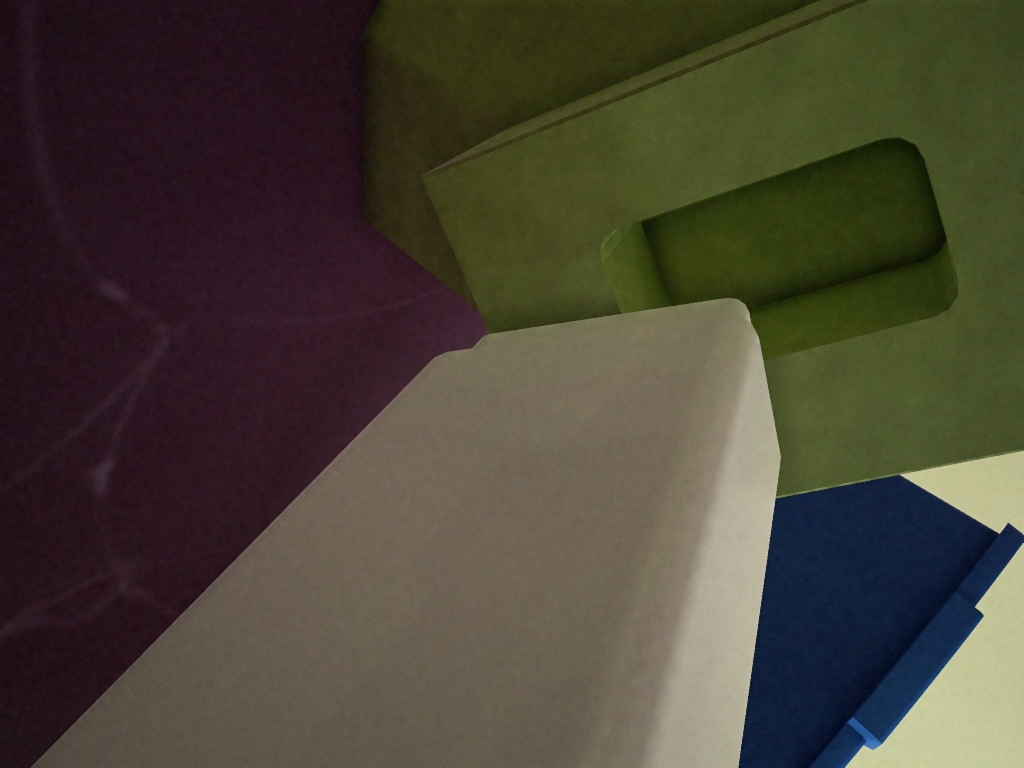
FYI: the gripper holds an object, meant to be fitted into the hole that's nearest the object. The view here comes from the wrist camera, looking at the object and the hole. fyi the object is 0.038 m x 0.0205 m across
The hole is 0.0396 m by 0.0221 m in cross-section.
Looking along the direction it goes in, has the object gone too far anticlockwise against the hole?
No
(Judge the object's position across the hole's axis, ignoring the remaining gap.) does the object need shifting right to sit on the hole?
yes
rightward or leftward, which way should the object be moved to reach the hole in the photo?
rightward
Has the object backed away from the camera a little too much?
Yes
